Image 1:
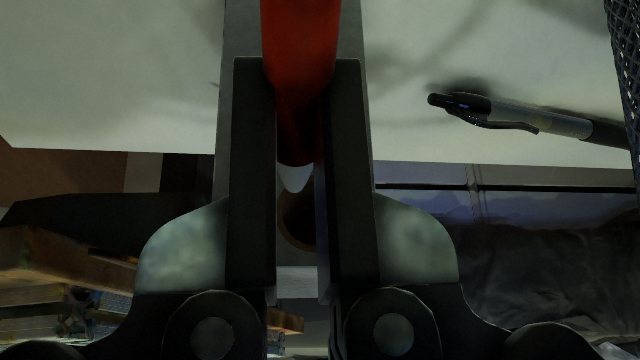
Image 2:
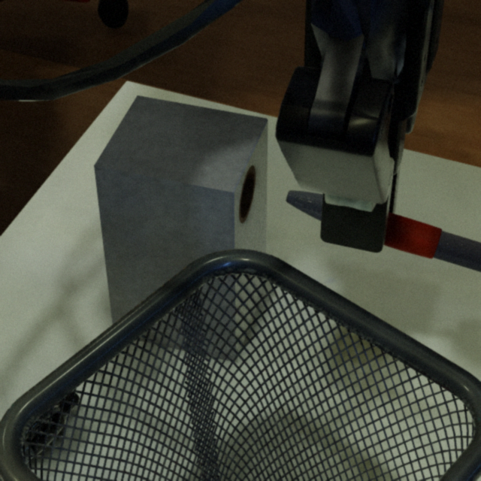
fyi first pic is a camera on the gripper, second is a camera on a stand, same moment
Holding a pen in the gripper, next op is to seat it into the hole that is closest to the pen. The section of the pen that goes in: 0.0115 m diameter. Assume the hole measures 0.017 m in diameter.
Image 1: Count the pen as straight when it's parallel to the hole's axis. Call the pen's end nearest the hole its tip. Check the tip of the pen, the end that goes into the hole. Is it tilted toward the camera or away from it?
Toward the camera
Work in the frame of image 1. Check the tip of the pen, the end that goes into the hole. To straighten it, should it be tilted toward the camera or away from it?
Away from it
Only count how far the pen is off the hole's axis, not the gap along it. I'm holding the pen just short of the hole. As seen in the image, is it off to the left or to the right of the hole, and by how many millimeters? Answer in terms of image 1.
To the left, 5.8 mm
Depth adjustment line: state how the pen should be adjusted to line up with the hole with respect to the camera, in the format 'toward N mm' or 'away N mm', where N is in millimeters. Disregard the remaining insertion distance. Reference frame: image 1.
toward 1.5 mm
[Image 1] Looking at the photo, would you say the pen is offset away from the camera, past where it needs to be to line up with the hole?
Yes
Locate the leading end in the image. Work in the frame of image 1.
(294, 185)
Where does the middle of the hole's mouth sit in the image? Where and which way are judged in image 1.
(315, 212)
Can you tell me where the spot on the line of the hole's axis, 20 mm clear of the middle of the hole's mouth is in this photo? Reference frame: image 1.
(321, 182)
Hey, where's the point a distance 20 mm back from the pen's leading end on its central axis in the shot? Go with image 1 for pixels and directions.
(295, 132)
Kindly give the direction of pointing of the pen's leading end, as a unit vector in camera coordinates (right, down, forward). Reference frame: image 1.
[-0.06, 0.52, 0.85]
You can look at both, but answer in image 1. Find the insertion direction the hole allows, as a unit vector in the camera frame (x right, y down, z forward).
[-0.06, 0.38, 0.92]
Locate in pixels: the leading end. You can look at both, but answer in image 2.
(287, 195)
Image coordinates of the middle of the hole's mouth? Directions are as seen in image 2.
(247, 194)
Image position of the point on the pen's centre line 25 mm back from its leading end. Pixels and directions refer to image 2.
(355, 217)
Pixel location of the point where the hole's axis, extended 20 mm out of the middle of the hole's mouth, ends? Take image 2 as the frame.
(303, 205)
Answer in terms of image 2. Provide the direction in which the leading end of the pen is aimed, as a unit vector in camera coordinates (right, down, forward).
[-0.95, -0.31, 0.11]
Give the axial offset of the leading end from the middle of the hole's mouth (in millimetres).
12.9
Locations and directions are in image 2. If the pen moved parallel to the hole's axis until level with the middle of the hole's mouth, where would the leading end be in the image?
(251, 189)
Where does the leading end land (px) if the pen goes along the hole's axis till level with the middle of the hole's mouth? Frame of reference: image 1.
(293, 204)
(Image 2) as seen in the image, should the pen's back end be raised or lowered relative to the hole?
it should be raised.
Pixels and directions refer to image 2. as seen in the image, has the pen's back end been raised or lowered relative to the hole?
it's been lowered.
